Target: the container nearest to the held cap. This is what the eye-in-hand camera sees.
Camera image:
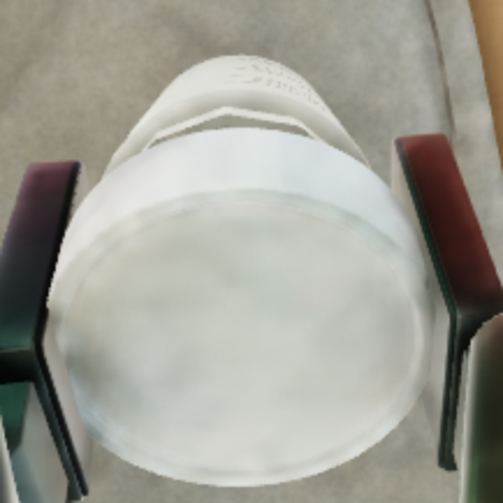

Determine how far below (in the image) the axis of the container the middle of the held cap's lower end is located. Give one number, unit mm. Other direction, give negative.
0.4

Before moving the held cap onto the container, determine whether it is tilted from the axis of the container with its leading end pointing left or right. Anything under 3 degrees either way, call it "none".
none

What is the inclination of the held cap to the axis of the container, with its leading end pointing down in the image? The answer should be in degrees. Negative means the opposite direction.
-22

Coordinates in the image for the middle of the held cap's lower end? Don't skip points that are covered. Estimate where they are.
x=242, y=282

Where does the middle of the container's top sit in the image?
x=238, y=255

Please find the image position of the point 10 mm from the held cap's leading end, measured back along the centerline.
x=243, y=341

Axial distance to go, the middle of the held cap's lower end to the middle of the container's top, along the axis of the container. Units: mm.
Can't tell exactly from nearly end-on: probably 0 to 14 mm. A side view would help.

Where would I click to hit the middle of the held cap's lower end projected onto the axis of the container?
x=239, y=279

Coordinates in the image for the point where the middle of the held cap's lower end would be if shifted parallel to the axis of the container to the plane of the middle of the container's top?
x=240, y=258
